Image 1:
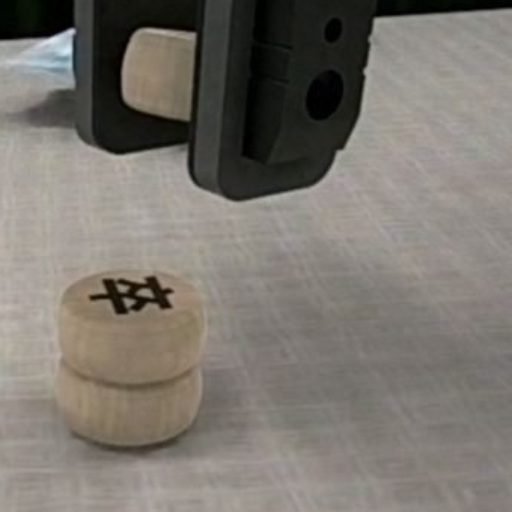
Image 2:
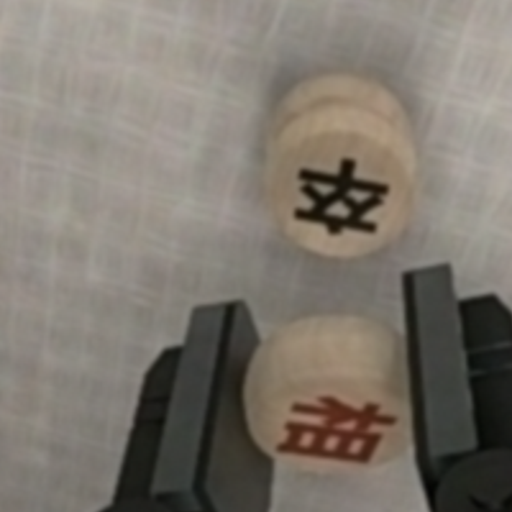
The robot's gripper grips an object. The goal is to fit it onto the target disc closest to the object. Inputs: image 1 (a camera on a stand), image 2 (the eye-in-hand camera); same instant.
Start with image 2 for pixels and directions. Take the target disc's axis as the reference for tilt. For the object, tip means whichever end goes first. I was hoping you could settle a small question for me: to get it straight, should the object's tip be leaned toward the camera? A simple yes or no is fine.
No

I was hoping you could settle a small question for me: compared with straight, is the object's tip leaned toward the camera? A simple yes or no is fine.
Yes

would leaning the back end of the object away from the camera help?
no

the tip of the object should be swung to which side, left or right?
right

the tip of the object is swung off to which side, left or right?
left

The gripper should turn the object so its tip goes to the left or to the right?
So the tip goes to the right.

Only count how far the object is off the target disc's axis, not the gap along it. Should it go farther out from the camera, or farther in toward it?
Farther in toward the camera, 11 mm.

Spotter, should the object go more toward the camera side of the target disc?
Yes

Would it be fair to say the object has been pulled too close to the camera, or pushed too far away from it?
pushed

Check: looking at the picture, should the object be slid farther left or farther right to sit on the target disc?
Farther left

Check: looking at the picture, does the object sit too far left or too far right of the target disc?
Too far right
